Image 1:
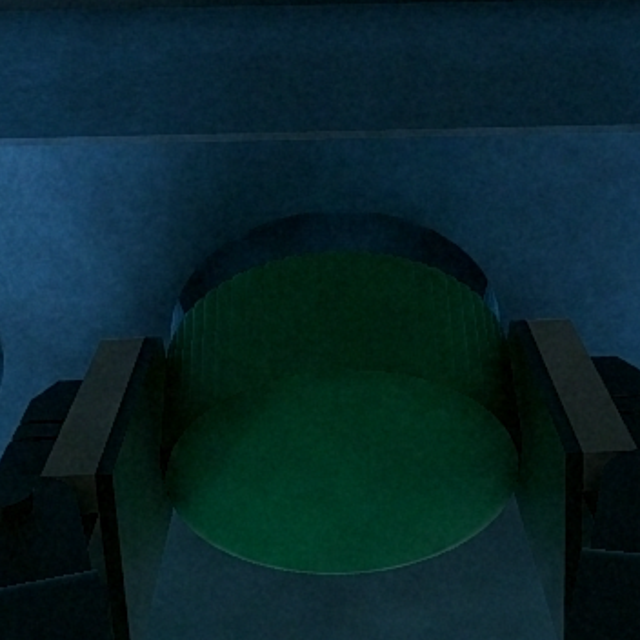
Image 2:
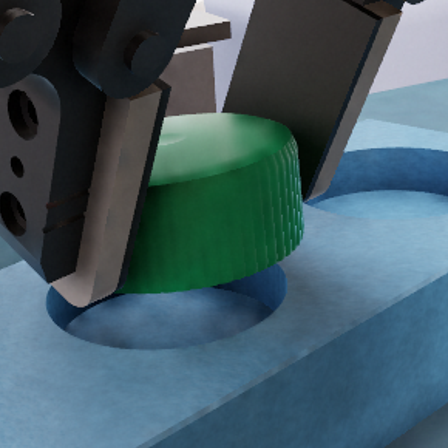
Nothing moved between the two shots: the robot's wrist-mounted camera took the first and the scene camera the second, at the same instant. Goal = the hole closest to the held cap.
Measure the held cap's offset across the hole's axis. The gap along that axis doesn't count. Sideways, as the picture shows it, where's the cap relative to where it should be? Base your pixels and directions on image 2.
Too far right
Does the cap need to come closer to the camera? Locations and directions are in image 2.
No.
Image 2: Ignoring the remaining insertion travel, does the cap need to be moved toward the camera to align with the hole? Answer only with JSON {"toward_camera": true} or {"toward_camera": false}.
{"toward_camera": false}
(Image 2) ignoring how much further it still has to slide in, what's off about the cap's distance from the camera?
it's too close
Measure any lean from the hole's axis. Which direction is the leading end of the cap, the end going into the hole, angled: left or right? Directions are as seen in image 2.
right
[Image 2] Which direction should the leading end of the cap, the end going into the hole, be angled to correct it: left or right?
left
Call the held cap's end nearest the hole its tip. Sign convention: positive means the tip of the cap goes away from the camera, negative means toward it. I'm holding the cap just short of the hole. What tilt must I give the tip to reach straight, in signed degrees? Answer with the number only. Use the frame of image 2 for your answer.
3
